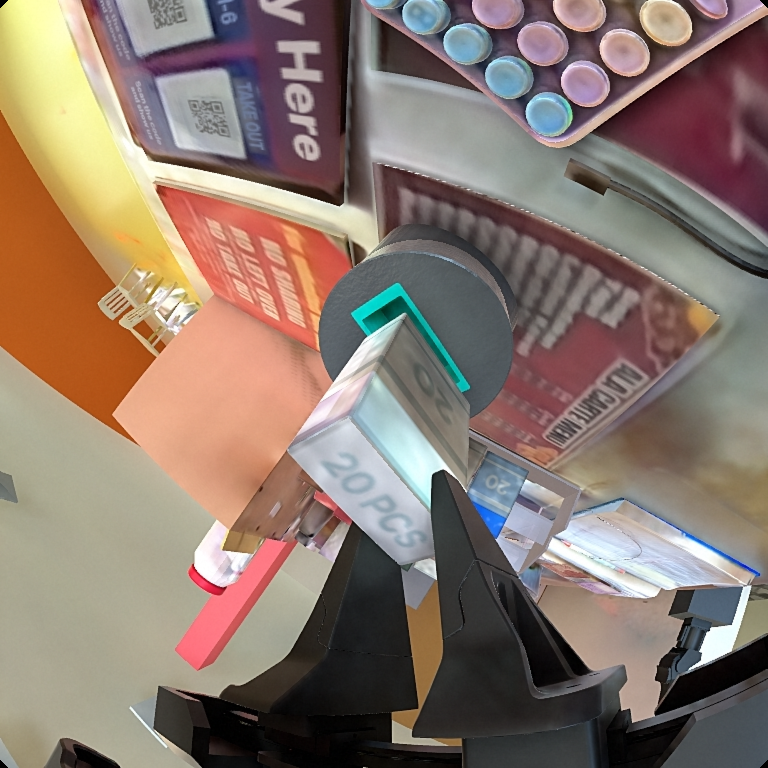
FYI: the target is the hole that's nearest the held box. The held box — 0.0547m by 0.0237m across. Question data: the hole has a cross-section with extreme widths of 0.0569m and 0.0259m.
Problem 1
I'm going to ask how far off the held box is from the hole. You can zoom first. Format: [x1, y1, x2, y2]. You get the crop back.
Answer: [270, 300, 620, 650]
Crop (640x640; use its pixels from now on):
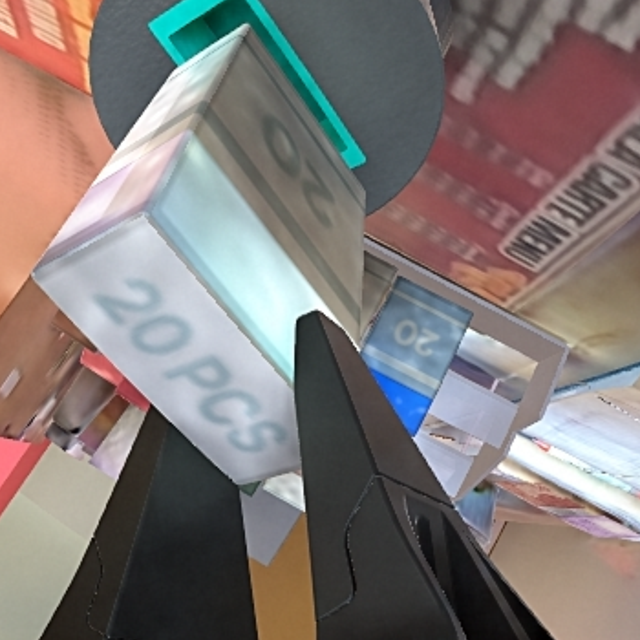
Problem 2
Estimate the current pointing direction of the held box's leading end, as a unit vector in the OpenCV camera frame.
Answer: [0.21, -0.46, 0.86]
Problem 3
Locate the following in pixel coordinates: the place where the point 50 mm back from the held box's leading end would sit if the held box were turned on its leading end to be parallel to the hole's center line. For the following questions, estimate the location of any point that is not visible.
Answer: [233, 256]
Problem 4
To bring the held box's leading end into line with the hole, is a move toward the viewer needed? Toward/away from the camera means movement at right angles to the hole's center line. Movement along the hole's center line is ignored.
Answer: no
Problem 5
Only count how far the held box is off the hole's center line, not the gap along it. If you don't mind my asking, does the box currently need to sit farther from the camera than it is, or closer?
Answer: farther
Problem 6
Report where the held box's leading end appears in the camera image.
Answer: [271, 132]
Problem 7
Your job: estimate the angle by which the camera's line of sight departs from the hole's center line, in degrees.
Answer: 28°
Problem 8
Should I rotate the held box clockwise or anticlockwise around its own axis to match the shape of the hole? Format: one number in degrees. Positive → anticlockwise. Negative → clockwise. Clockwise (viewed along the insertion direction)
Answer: -1
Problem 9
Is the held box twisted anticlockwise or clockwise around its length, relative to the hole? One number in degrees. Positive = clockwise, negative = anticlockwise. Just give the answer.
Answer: -1
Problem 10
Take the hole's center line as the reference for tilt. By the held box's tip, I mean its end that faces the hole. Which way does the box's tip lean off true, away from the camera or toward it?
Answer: Away
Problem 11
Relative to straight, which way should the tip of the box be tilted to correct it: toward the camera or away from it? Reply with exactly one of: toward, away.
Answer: toward
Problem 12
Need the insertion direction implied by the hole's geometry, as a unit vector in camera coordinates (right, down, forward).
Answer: [0.23, -0.51, 0.83]
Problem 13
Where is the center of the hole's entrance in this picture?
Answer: [259, 93]
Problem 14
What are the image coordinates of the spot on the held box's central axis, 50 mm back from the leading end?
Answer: [238, 244]
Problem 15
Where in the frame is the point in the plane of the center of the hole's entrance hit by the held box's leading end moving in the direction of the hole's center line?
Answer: [284, 91]
